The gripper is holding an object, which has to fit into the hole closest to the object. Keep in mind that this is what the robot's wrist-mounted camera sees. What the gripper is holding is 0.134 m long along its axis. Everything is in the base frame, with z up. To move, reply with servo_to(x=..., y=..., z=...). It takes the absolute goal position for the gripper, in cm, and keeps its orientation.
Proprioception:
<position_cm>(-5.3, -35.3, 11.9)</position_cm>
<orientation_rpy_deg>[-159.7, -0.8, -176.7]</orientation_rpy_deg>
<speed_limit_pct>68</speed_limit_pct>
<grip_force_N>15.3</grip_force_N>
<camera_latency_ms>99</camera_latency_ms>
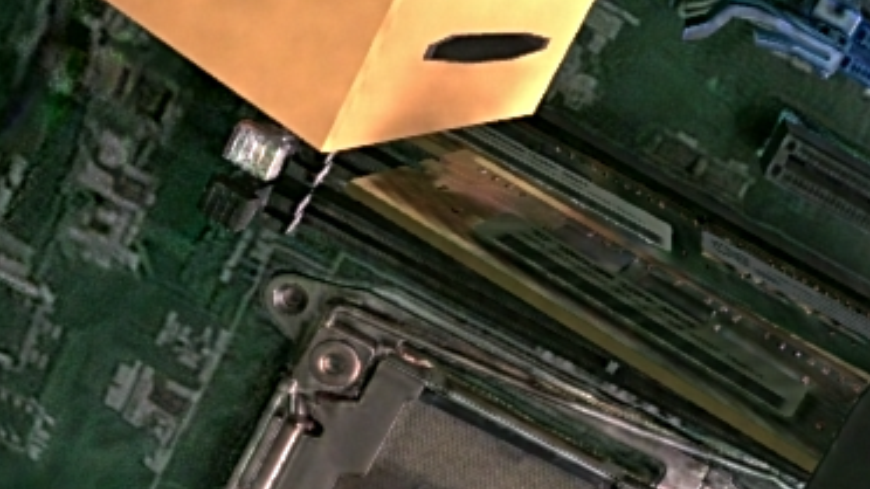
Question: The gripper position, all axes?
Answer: (-5.3, -35.3, 11.9)

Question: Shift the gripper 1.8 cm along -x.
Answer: servo_to(x=-7.1, y=-35.3, z=11.9)
